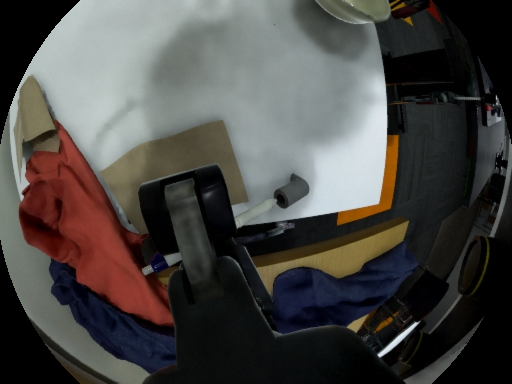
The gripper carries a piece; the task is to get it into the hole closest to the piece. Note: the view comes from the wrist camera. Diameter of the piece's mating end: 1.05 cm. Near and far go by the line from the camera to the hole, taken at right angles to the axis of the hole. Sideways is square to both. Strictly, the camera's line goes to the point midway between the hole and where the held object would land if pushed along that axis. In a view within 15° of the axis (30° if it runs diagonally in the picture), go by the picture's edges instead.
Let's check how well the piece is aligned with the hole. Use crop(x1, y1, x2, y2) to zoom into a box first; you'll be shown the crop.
crop(220, 150, 320, 250)
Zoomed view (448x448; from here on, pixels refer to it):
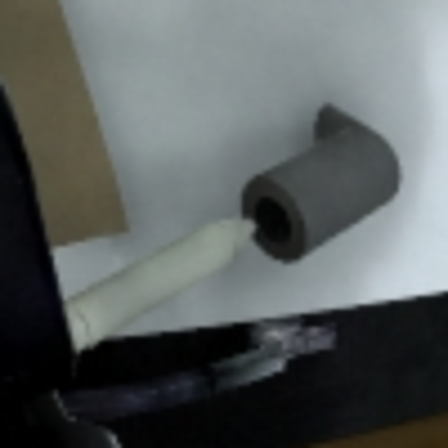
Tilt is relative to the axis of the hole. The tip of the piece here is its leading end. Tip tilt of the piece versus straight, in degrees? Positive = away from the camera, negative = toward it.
+4°
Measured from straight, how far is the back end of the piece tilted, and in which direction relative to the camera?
4°, toward the camera
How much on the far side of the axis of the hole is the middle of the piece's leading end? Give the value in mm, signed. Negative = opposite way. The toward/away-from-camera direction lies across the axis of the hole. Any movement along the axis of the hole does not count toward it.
2.1
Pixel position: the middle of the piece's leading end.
(251,224)
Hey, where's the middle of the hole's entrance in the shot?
(272,220)
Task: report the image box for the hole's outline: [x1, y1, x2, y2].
[254, 197, 291, 244]
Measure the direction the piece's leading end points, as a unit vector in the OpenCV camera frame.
[0.74, -0.36, 0.57]
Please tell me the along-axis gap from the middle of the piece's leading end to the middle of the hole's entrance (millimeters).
4.3 mm
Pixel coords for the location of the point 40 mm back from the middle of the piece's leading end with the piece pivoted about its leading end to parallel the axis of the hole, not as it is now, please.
(115,300)
